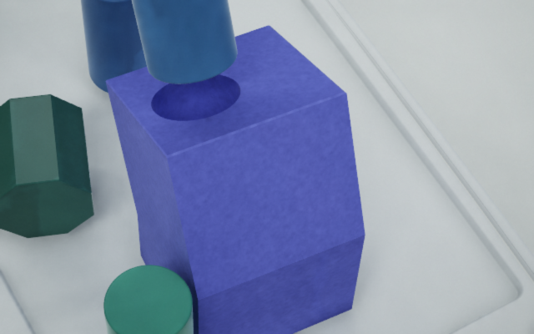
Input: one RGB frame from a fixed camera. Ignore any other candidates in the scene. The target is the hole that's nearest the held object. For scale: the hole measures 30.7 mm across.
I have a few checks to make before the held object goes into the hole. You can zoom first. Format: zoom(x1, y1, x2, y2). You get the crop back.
zoom(60, 0, 310, 250)
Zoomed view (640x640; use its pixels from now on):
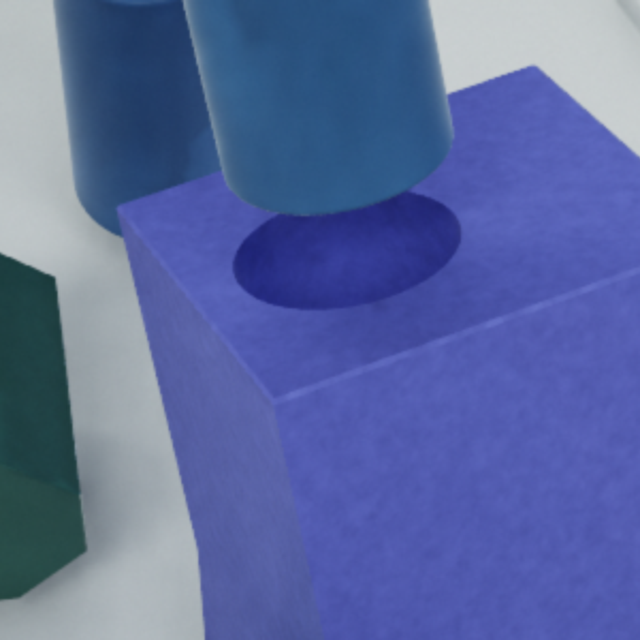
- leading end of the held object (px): (339, 155)
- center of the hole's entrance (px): (347, 248)
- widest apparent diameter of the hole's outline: 232 px
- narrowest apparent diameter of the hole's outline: 113 px
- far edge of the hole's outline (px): (336, 194)
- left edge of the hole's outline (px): (232, 270)
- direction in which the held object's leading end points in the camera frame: [0.15, 0.82, 0.56]
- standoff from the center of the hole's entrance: 20.4 mm
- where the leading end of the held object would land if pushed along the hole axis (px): (366, 294)
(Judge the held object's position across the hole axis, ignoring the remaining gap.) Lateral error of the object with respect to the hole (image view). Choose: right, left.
Right
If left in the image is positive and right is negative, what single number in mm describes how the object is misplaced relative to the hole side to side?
-1.3 mm
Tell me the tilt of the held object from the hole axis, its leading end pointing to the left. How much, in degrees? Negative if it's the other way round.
-1
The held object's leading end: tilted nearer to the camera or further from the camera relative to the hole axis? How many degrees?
further, 1°
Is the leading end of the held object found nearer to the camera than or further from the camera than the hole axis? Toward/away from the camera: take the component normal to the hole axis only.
nearer
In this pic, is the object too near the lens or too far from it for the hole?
Too near
